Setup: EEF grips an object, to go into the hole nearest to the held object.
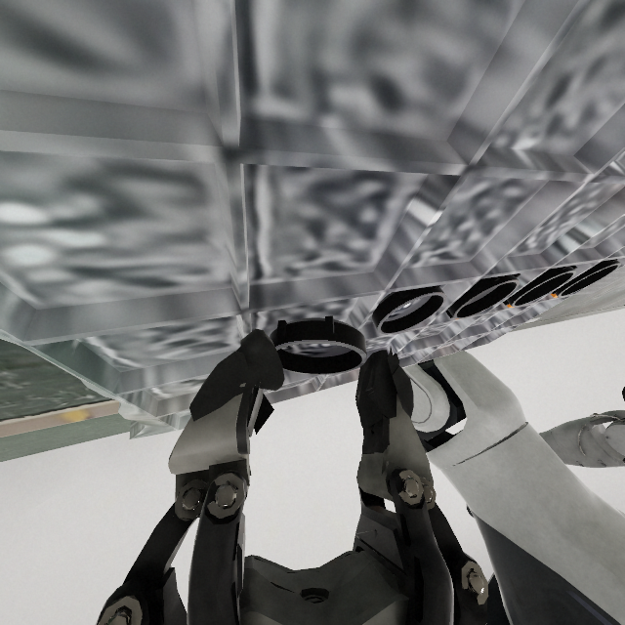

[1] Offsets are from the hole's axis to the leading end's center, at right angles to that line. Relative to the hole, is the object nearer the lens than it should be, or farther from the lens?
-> Nearer

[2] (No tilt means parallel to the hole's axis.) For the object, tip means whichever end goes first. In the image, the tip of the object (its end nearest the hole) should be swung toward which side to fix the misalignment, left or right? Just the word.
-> left

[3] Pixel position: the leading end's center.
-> [316, 337]

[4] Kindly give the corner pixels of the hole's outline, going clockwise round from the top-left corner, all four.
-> [248, 313], [381, 293], [348, 343], [252, 364]

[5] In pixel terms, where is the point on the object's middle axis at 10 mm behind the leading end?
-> [316, 357]

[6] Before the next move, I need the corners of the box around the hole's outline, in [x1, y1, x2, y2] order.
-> [248, 293, 381, 364]

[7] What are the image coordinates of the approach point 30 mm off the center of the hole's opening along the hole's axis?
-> [329, 383]

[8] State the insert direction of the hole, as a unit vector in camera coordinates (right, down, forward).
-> [-0.30, -0.81, 0.50]

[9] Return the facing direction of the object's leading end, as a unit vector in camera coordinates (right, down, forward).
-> [0.02, -0.86, 0.51]

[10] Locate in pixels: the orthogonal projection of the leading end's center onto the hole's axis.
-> [316, 346]

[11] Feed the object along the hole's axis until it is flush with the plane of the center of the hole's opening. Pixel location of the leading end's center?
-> [311, 322]

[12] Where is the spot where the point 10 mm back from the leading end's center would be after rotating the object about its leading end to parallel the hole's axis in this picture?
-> [323, 356]

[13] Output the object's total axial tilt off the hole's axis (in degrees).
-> 19°
